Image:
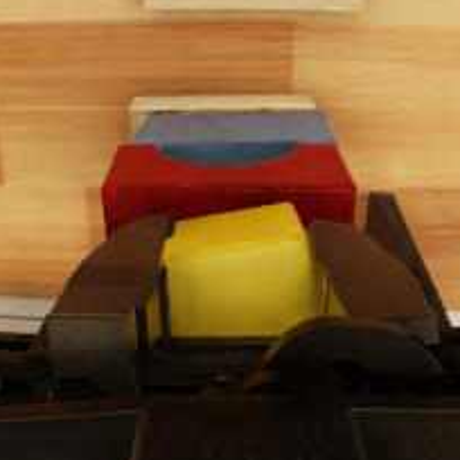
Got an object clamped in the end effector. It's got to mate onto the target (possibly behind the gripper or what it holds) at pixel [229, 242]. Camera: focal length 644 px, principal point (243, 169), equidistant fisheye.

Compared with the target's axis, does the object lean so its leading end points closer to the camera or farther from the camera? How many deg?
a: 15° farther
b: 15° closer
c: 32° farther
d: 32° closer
a

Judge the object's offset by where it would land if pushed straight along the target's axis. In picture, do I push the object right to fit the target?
No

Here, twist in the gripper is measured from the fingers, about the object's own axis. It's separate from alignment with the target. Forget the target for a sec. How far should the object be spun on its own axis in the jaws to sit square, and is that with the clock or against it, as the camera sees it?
9 degrees with the clock

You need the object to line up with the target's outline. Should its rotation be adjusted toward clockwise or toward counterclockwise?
It should be adjusted toward clockwise.

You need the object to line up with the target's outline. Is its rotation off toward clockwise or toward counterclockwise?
It's off toward counterclockwise.

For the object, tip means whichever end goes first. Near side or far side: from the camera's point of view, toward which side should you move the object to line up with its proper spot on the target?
Near side

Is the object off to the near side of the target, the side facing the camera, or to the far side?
far
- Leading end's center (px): (241, 271)
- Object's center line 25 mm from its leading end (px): (242, 307)
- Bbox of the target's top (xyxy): [99, 184, 358, 294]
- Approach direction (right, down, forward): [-0.03, -0.38, 0.92]
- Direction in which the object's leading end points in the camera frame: [-0.02, -0.13, 0.99]
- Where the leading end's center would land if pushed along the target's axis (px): (240, 256)
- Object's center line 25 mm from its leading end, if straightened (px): (244, 335)
